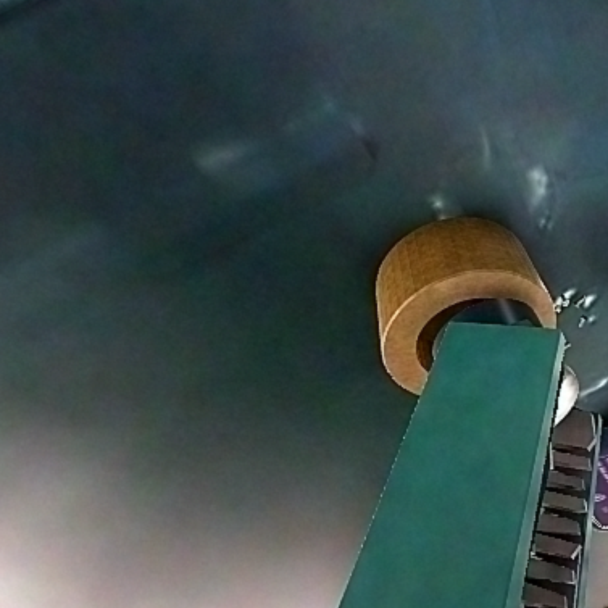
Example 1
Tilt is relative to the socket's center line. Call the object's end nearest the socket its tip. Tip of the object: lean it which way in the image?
Right
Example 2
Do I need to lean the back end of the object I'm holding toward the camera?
Yes.
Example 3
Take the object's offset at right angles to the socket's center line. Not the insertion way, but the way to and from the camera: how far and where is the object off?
2.8 mm too close to the camera
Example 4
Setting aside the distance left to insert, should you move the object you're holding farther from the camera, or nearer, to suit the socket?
Farther
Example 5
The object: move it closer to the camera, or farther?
Farther
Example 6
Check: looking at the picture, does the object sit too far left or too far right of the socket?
Too far right
